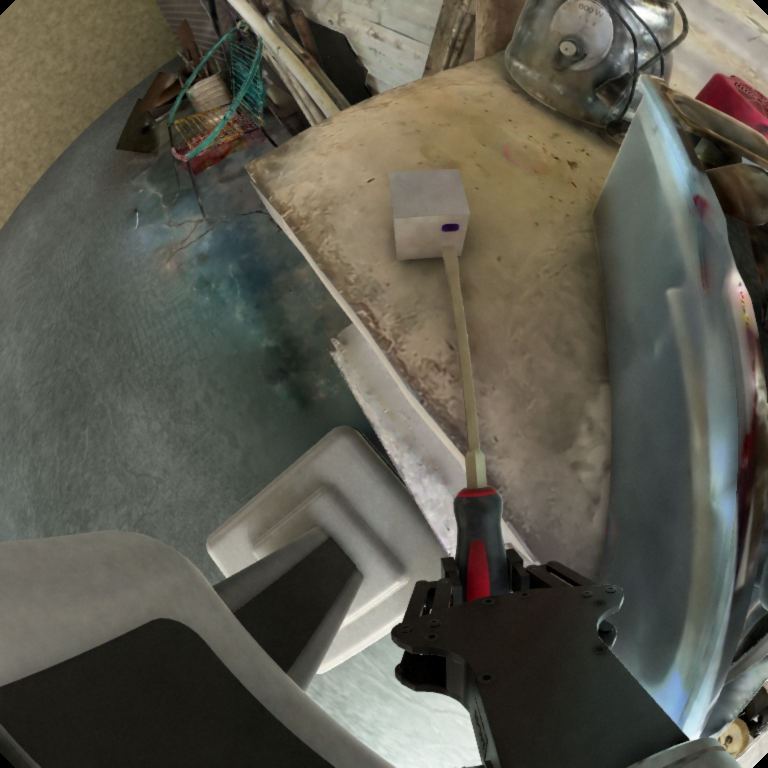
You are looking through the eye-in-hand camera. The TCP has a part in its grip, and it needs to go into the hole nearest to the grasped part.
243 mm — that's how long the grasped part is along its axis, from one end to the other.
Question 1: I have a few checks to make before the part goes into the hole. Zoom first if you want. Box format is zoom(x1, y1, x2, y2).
zoom(400, 190, 500, 290)
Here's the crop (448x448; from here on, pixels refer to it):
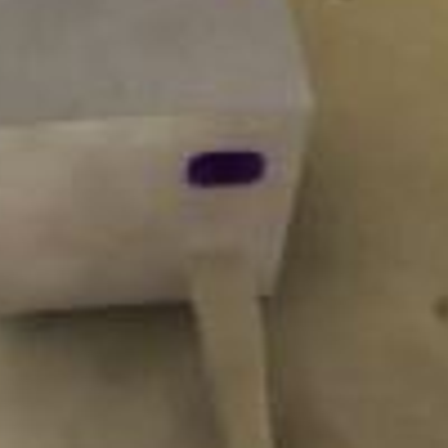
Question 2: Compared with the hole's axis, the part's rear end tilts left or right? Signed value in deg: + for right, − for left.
0
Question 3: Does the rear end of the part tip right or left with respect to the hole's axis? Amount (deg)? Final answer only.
0 degrees
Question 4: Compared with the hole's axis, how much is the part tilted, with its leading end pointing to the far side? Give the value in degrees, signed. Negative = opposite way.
0
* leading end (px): (216, 251)
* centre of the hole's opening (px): (226, 168)
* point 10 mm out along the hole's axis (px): (237, 227)
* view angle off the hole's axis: 55 degrees
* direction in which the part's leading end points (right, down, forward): [-0.07, -0.98, 0.20]
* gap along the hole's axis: 13 mm
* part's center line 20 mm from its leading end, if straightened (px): (238, 379)
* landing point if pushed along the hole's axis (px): (202, 173)
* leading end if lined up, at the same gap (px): (241, 247)
